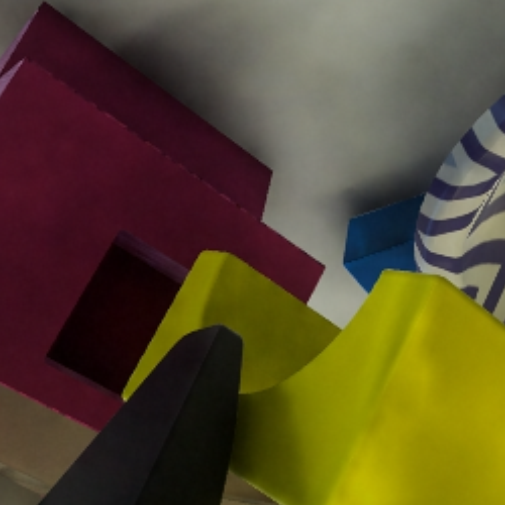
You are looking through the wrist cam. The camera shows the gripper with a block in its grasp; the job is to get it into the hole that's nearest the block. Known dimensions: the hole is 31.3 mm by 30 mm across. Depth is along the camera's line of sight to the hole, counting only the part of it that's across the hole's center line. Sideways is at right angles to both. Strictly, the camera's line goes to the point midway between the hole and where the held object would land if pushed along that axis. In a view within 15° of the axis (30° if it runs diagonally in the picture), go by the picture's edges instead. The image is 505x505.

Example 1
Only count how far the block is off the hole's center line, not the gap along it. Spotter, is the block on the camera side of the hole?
No
